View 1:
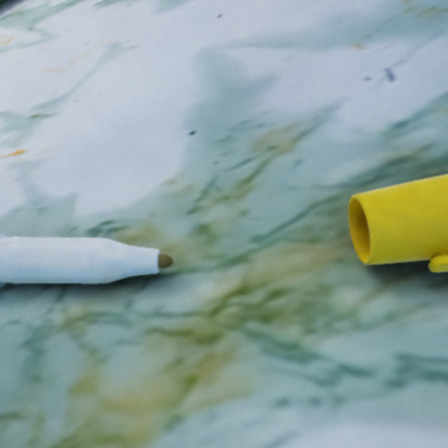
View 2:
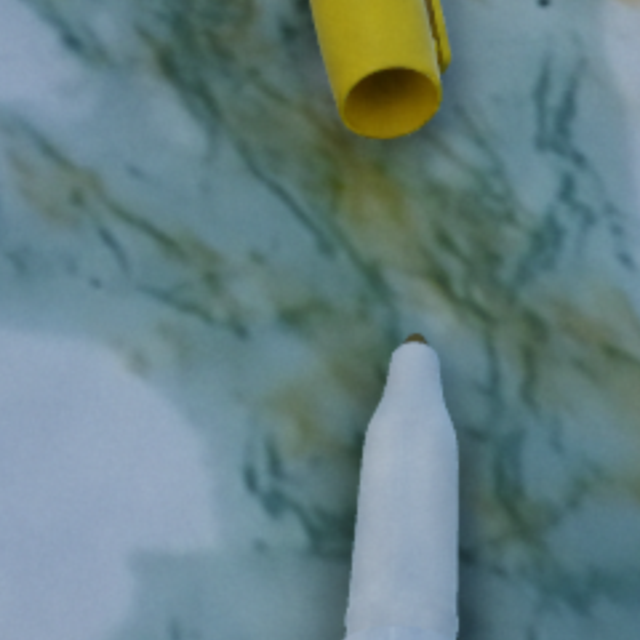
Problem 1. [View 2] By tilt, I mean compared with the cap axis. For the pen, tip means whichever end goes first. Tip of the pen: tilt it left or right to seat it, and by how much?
Left by 12°
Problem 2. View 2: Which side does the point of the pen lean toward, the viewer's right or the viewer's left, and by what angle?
The viewer's right, 12°
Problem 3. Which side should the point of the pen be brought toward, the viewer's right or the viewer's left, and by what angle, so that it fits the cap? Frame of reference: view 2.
The viewer's left, 12°
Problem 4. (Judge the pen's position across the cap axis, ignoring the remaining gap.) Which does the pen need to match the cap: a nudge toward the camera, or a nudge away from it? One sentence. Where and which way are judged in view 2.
It needs a nudge toward the camera.
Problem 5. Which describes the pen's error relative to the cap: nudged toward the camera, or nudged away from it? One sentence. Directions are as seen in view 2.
It's nudged away from the camera.
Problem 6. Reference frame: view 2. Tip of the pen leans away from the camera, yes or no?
Yes
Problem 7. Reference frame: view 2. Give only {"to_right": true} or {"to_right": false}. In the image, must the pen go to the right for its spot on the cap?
{"to_right": true}
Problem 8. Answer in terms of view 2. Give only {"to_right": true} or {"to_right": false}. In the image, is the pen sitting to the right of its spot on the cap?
{"to_right": false}
